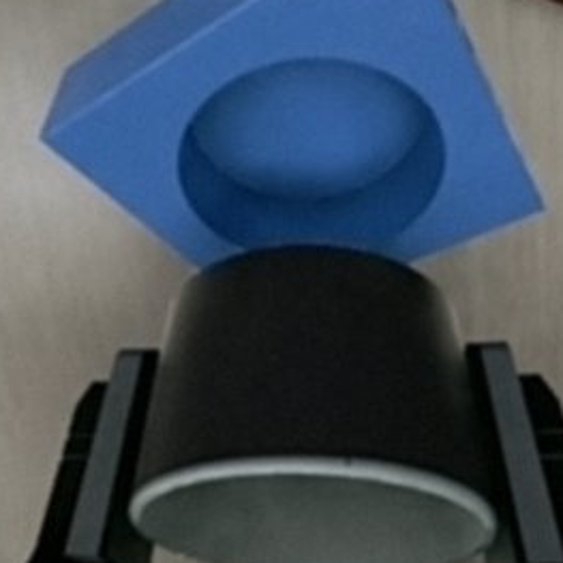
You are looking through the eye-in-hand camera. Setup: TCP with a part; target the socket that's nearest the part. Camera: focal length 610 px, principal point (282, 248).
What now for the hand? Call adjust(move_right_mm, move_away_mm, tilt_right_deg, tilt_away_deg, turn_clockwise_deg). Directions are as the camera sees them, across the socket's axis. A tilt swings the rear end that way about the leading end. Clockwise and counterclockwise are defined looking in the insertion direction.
adjust(1.9, -9.0, 3, 0, 0)
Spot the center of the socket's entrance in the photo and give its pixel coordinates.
(311, 176)
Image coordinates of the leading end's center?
(311, 326)
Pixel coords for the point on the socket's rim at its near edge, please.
(305, 57)
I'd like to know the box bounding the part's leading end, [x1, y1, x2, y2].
[176, 236, 449, 389]
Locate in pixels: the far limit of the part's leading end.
(315, 390)
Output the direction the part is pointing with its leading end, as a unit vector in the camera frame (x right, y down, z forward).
[0.05, -0.76, 0.65]
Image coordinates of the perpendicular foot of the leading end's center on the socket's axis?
(319, 299)
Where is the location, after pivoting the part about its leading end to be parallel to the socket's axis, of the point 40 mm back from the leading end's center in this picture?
(321, 533)
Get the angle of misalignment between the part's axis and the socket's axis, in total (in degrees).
3°
